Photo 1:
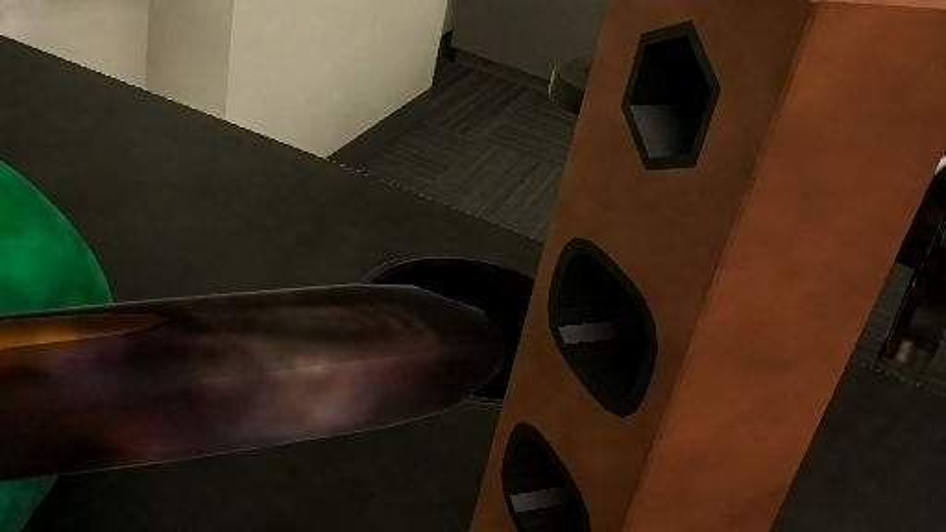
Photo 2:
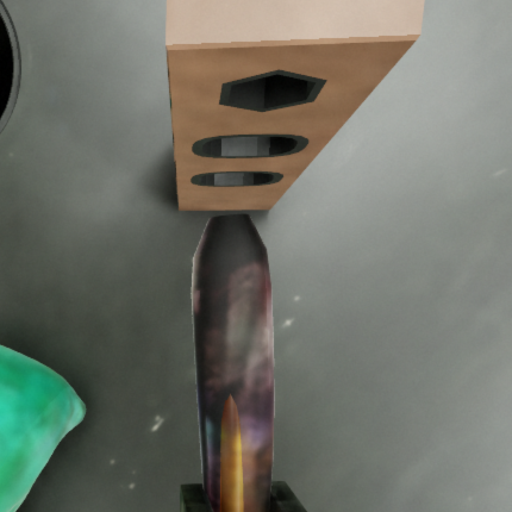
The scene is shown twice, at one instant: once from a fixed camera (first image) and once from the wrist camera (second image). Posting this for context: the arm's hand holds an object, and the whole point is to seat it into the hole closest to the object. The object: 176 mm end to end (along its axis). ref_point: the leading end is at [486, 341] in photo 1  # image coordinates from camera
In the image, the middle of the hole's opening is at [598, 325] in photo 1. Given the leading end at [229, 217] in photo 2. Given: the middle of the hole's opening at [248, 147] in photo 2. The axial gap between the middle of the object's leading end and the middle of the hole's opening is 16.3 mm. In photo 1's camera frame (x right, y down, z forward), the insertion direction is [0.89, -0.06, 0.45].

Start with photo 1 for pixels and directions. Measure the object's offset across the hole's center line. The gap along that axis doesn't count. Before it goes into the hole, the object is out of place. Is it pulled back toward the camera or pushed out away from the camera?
Pushed out
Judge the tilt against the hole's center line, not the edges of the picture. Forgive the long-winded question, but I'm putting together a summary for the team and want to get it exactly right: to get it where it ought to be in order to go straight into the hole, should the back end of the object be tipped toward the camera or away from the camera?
Away
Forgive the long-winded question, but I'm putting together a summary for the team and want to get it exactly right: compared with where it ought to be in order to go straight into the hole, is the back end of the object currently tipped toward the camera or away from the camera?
Toward
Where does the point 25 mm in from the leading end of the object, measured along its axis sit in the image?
[329, 355]
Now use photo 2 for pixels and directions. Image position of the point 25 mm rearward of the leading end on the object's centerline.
[229, 311]
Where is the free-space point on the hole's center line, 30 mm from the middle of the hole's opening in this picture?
[242, 268]
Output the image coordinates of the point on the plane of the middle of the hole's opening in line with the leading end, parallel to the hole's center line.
[232, 151]
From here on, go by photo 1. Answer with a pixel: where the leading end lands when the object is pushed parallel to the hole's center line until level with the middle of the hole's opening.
[579, 331]
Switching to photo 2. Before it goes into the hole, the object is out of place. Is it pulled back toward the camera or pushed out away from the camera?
Pushed out
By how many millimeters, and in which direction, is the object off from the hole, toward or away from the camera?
3.6 mm away from the camera
